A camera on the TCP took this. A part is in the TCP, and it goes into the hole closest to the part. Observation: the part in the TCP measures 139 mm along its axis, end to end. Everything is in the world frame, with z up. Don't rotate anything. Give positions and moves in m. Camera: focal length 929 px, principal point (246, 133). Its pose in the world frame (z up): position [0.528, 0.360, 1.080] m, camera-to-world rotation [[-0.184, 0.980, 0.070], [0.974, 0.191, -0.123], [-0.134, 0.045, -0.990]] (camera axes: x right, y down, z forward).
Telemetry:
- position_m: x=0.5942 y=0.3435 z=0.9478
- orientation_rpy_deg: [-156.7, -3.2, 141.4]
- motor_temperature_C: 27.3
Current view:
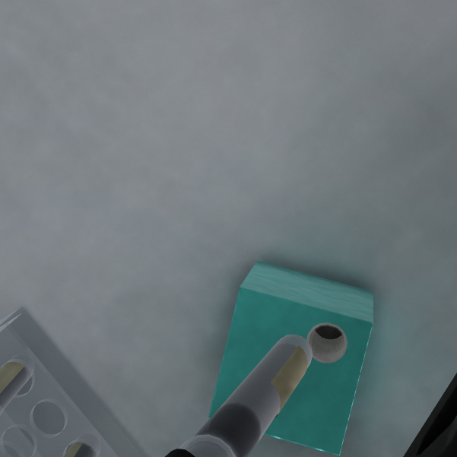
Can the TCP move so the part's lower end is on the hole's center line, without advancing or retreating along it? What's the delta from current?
x=0.0073 y=0.0074 z=0.0000
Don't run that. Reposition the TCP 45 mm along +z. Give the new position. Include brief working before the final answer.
Now at x=0.5942 y=0.3435 z=0.9478
Move by x=0.0000 y=0.0000 z=0.0450
x: 0.5942 + 0.0000 = 0.5942
y: 0.3435 + 0.0000 = 0.3435
z: 0.9478 + 0.0450 = 0.9928
=> x=0.5942 y=0.3435 z=0.9928
